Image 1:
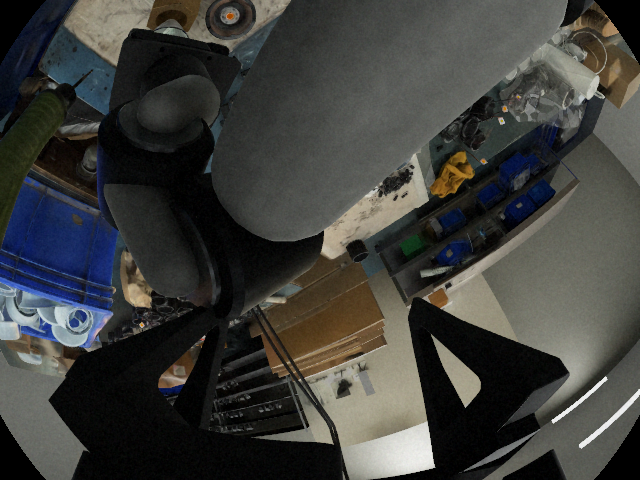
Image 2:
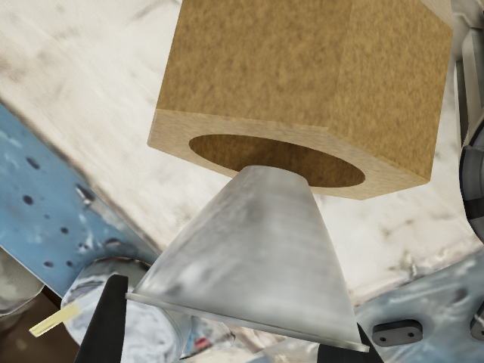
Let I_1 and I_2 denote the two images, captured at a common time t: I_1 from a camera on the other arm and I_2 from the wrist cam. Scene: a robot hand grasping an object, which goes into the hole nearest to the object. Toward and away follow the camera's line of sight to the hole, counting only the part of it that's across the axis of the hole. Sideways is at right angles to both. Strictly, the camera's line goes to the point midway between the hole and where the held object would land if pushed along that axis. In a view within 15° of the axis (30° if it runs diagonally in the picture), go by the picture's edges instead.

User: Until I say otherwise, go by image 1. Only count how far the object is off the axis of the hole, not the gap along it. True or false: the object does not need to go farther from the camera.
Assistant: True
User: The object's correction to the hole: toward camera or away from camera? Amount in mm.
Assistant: Toward camera, 1.6 mm.
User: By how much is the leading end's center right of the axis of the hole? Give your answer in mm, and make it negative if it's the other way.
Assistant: 0.5
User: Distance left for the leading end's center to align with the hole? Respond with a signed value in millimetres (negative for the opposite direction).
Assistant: 0.5
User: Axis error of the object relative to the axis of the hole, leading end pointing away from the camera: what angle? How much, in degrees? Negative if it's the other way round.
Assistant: 2
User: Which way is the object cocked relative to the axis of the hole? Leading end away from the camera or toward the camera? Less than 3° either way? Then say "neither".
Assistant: neither
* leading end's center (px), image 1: [171, 22]
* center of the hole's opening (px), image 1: [171, 20]
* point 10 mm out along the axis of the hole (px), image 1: [169, 26]
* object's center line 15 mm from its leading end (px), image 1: [169, 31]
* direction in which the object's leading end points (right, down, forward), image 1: [-0.10, -0.99, -0.09]
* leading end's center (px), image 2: [275, 175]
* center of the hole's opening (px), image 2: [275, 163]
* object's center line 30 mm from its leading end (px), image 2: [245, 318]
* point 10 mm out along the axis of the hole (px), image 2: [266, 210]
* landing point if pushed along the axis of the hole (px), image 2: [277, 165]
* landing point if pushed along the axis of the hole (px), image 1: [171, 21]
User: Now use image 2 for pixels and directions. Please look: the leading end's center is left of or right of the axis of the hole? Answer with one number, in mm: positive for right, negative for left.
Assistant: 0.4
